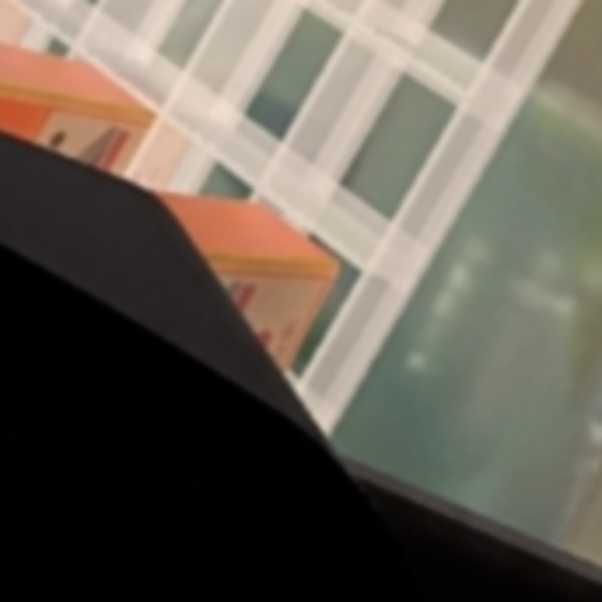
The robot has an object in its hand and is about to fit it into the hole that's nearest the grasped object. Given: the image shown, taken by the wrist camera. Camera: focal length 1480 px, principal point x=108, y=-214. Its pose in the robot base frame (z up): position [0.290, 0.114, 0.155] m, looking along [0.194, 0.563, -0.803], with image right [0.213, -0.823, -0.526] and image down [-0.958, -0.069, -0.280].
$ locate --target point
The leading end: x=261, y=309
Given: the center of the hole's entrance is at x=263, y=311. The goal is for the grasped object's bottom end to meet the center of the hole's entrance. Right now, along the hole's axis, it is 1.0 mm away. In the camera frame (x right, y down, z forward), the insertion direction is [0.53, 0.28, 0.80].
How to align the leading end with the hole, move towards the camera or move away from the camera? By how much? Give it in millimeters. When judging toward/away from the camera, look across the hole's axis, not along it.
0 mm
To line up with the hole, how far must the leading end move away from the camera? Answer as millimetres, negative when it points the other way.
0
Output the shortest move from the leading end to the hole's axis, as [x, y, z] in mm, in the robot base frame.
[-0.3, 0.2, 0.0]
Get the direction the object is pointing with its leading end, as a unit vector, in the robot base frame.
[0.01, -0.10, -0.99]
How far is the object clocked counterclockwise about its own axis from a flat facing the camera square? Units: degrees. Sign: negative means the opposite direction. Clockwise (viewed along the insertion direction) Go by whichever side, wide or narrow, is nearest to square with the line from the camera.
-33.4
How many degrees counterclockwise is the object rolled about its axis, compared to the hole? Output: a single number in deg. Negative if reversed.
1.6
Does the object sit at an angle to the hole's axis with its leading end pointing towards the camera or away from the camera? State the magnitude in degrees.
towards, 5.9 degrees
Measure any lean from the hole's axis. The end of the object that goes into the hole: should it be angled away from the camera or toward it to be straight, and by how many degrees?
Away from the camera, 5.9°
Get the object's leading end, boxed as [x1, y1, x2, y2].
[182, 200, 345, 423]
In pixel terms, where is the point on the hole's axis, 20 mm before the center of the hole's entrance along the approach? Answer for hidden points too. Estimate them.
x=163, y=313
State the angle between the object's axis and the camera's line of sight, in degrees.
32.0 degrees
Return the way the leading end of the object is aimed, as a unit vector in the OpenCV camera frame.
[0.61, 0.27, 0.74]
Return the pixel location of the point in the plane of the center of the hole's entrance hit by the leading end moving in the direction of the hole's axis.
x=266, y=309
